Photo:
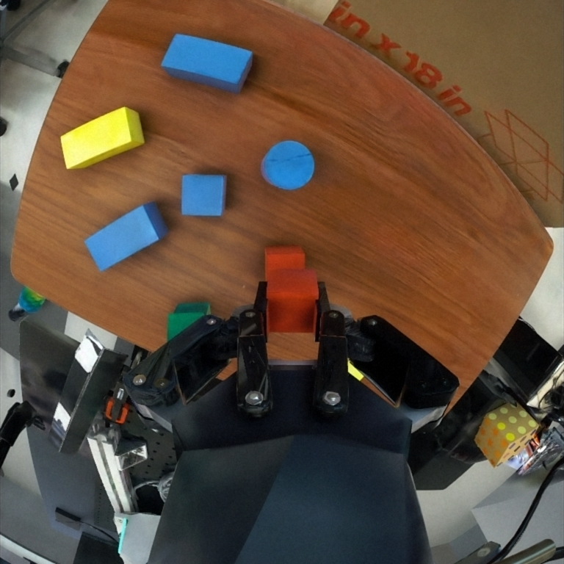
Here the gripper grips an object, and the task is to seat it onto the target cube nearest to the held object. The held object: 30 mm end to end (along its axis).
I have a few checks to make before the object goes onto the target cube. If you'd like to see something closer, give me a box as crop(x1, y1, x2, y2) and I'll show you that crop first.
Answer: crop(230, 240, 330, 340)
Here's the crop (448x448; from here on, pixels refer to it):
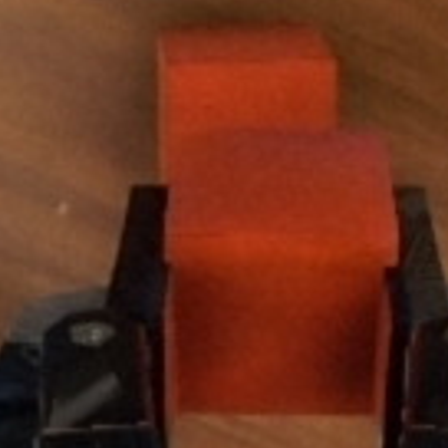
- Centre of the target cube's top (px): [252, 146]
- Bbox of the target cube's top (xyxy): [164, 58, 339, 232]
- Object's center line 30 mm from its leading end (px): [278, 333]
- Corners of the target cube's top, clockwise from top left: [164, 63], [339, 58], [335, 225], [167, 232]
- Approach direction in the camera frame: [-0.11, -0.36, 0.93]
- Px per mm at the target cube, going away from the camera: 5.6
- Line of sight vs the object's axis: 30.7°
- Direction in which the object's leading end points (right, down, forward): [0.02, -0.49, 0.87]
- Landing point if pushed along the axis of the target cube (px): [254, 150]
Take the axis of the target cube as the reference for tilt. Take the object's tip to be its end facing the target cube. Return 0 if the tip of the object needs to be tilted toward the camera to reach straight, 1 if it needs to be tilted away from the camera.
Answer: 1
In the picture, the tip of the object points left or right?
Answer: right
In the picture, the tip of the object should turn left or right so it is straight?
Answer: left
